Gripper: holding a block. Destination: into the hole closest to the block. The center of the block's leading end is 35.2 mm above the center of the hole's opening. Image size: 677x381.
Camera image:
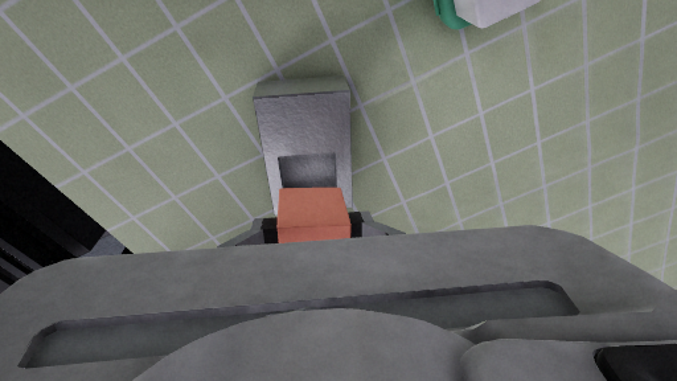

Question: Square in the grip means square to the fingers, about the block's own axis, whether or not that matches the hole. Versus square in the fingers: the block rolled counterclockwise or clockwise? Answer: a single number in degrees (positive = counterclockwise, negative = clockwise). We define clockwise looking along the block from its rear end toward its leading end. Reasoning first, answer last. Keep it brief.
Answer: Across its leading end, its midline runs from [281, 214] to [340, 212]
Square in the fingers, that would run from [281, 215] to [340, 211]
So it's rolled about 2° clockwise
So: -2

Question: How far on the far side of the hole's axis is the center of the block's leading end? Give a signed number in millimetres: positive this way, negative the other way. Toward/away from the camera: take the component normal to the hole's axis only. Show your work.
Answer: Leading end at [311, 213], hole at [309, 179]
Gap along the axis ≈ 35.2 mm
Pushed straight in, it lands at [309, 182]
Its miss has a component of 2.6 px farther from the camera
Scale that way ≈ 1.29 px/mm
Offset = 2.6 / 1.29 = 2.0 mm
So: 2.0

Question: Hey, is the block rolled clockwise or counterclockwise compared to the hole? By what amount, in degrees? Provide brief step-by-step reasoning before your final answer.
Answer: Across its leading end, its midline runs from [281, 214] to [340, 212]
Matched to the hole, that would run from [281, 216] to [340, 210]
So it's rolled about 4° clockwise
So: clockwise, 4°
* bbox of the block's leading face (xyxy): [278, 186, 341, 238]
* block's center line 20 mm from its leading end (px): [312, 235]
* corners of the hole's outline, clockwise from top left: [277, 156], [335, 151], [337, 200], [284, 205]
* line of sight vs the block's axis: 36°
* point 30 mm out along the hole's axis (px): [311, 205]
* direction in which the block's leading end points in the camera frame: [-0.10, -0.53, 0.84]
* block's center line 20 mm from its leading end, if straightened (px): [312, 235]
